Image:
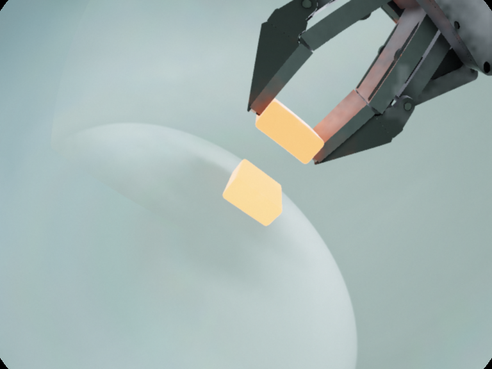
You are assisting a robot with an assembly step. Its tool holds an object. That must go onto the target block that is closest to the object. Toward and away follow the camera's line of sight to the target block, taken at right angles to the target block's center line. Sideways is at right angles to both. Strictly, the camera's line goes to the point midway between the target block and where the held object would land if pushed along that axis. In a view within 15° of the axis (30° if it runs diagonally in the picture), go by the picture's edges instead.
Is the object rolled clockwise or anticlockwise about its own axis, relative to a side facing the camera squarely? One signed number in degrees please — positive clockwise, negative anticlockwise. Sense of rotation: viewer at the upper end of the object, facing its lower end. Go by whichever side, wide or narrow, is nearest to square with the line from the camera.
-14
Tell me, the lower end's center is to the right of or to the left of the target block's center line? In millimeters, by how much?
left, 9 mm
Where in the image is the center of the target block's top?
[262, 182]
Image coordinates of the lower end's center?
[278, 137]
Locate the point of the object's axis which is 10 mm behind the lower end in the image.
[290, 122]
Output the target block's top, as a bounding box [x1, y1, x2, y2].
[236, 157, 283, 212]
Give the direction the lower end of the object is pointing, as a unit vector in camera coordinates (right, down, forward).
[-0.59, 0.69, 0.43]
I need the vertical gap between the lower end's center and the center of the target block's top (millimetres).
26 mm
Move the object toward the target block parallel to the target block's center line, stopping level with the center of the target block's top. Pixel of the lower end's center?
[248, 172]
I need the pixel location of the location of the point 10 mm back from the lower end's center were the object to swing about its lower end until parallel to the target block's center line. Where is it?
[290, 123]
